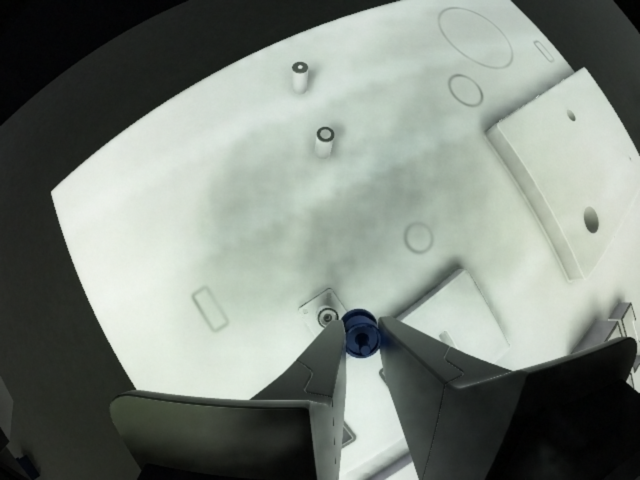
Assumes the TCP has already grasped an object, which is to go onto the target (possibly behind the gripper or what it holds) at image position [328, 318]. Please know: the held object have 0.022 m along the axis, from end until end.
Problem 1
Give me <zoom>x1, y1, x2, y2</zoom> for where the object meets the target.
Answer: <zoom>300, 250, 420, 370</zoom>
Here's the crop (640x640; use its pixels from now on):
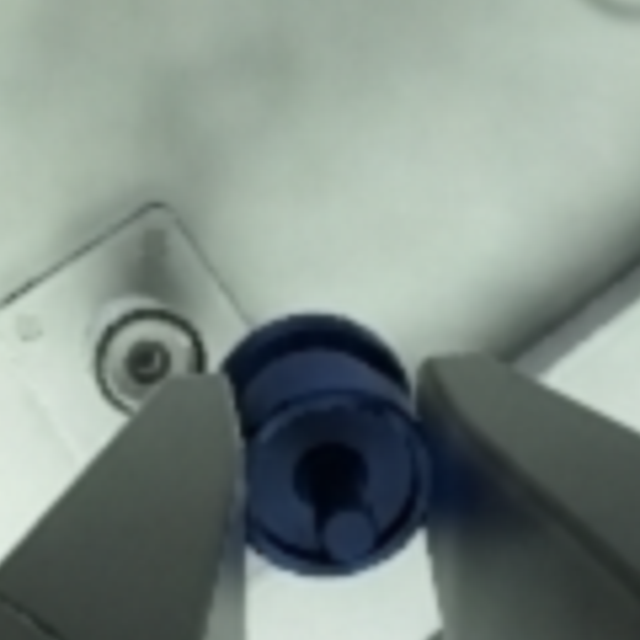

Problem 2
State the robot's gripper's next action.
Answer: Tilt the object's rear end 4° right and 13° up in the image, pivoting on its leading end. Shift the object 10.7 mm left and 2.7 mm up in the image. Then guide it straight on.

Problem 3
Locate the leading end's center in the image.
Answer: (308, 406)

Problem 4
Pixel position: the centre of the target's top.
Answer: (150, 364)

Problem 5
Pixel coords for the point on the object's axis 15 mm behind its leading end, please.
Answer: (334, 489)

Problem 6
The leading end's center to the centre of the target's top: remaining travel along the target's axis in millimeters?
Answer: Unclear when looking along the axis: about 0 to 10 mm. A side view would settle it.

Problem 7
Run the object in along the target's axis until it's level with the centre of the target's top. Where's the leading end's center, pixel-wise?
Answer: (295, 397)

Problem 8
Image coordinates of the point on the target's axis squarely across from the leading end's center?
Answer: (157, 372)
